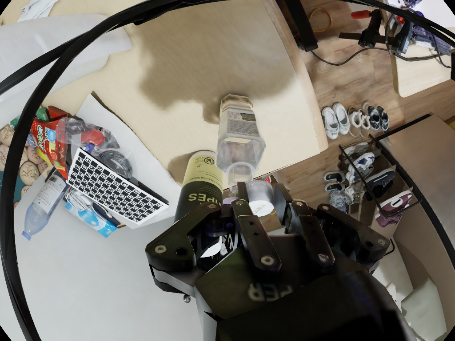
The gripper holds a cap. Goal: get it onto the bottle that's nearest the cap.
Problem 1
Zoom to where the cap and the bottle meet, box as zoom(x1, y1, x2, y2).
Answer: zoom(210, 160, 310, 260)
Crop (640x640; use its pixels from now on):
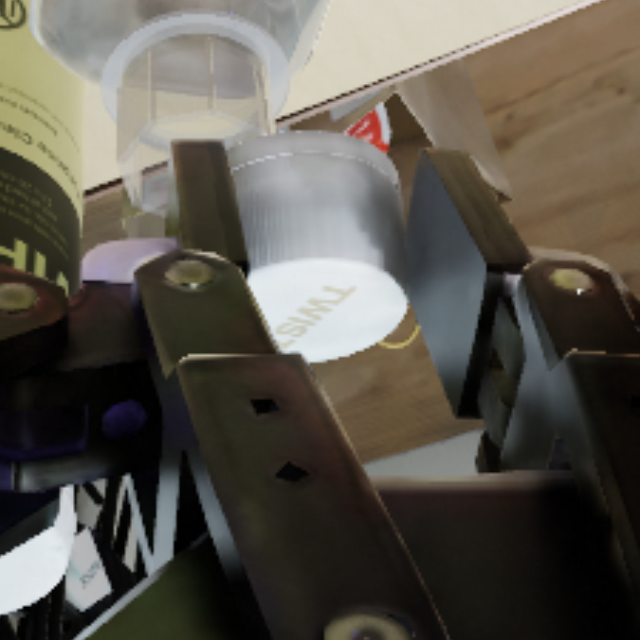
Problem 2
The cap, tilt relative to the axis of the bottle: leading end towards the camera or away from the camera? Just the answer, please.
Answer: towards
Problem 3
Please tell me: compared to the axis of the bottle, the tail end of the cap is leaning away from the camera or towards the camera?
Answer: away
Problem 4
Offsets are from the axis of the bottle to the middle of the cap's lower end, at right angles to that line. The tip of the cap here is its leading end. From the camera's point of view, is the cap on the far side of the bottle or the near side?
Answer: The near side
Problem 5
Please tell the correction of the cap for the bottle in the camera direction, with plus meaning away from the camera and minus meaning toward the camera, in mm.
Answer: +2.7 mm
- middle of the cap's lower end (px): (294, 195)
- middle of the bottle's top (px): (200, 169)
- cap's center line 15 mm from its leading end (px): (303, 277)
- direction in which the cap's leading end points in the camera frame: [0.00, -0.73, 0.68]
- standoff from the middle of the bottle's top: 0.0102 m
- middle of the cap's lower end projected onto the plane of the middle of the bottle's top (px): (288, 149)
